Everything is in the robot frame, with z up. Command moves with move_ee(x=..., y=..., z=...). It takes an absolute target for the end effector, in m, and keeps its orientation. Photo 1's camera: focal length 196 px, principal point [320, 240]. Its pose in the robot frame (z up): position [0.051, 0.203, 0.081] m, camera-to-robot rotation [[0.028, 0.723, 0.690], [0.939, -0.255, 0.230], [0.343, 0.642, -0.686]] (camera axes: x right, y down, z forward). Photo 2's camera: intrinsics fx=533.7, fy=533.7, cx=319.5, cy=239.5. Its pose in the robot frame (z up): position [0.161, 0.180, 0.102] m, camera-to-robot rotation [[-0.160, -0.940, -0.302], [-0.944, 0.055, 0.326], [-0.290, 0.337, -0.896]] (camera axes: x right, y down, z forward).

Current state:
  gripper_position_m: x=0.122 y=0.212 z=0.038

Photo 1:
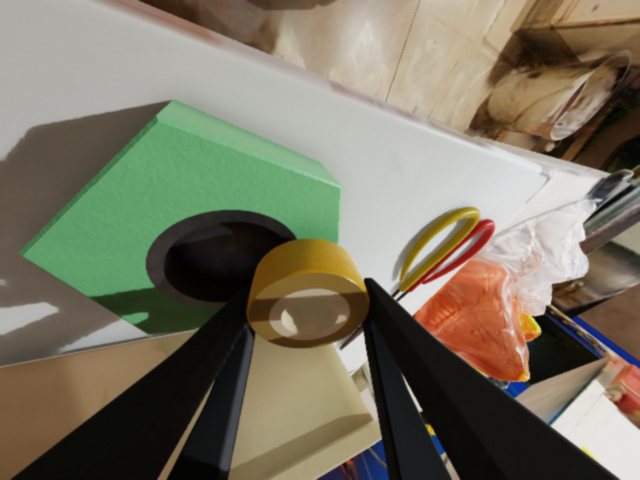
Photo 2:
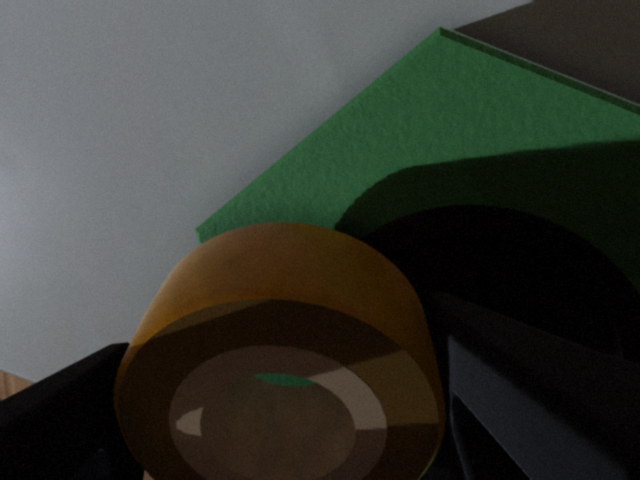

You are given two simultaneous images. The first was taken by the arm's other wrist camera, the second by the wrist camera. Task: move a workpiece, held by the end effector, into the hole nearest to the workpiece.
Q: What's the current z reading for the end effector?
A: 0.038 m

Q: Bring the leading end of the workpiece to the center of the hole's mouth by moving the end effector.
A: move_ee(x=0.113, y=0.186, z=0.029)

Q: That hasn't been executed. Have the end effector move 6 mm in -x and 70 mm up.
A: move_ee(x=0.116, y=0.212, z=0.108)
